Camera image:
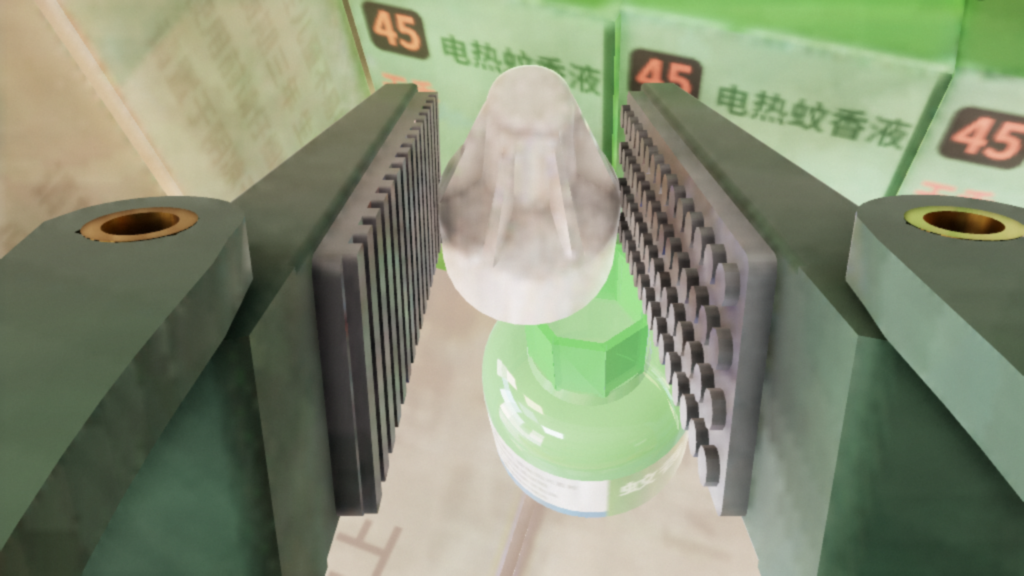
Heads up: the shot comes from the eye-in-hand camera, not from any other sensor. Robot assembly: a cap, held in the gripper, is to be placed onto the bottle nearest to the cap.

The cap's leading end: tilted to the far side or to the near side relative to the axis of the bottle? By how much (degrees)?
far side, 9°
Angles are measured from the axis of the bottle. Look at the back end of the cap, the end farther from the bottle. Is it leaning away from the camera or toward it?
Toward it
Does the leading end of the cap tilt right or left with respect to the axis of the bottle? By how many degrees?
left, 4°
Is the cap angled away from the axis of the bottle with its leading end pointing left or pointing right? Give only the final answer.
left
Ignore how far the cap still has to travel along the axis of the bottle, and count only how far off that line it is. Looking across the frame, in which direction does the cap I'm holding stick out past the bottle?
To the left.
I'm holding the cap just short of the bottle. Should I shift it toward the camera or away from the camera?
I should shift it toward the camera.
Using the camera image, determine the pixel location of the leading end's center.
[528, 246]
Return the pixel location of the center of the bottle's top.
[589, 293]
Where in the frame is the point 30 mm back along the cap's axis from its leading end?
[529, 139]
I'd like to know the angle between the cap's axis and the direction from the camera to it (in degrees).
26°
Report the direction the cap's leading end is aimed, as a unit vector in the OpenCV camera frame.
[0.01, 0.40, 0.92]
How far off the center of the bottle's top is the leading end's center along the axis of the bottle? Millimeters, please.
5 mm
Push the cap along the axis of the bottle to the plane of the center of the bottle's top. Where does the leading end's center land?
[530, 264]
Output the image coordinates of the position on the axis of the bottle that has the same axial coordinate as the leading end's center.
[588, 275]
